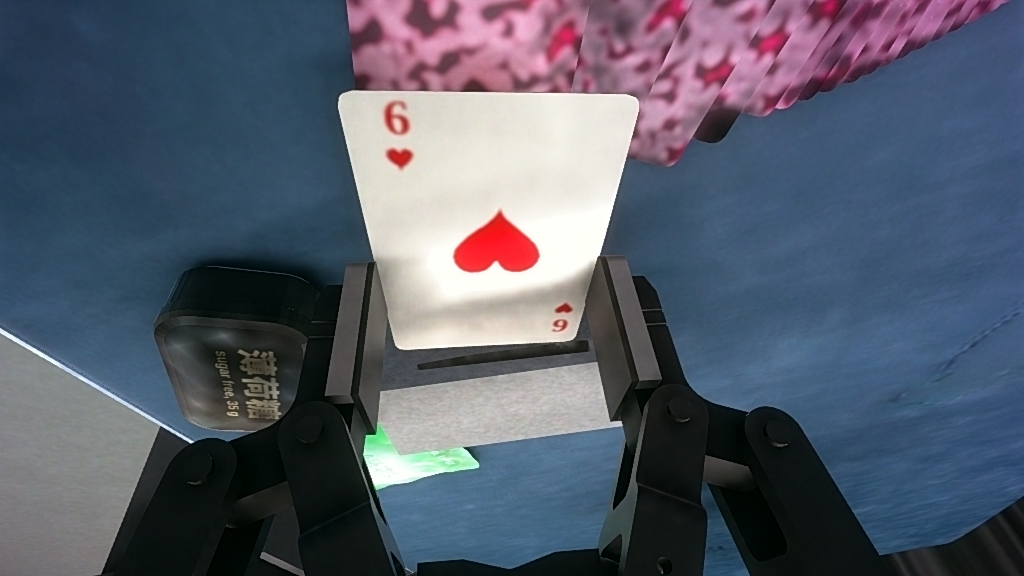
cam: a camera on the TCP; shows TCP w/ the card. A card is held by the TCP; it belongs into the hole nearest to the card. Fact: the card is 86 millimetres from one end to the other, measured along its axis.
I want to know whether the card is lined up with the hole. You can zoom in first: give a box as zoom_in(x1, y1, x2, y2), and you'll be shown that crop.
zoom_in(210, 10, 710, 510)
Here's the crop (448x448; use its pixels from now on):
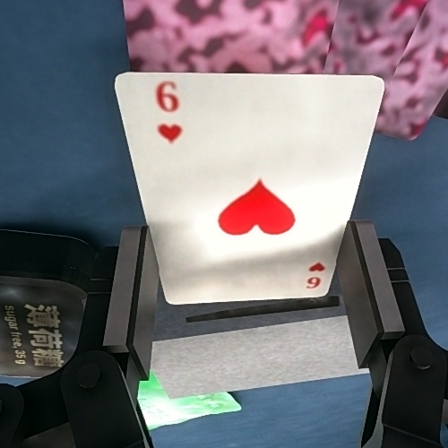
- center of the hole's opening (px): (262, 309)
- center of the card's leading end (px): (248, 300)
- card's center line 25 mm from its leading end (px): (249, 257)
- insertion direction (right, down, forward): [0.11, 0.67, 0.74]
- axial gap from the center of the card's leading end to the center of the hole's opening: 15.9 mm
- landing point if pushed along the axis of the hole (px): (254, 324)
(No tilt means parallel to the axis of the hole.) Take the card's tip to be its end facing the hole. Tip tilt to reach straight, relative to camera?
5° toward the camera.
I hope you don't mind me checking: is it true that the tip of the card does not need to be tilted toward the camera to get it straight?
No
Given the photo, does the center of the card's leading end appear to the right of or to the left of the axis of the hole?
left
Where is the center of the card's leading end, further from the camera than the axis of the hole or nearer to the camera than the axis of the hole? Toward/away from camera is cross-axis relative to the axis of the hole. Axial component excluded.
nearer
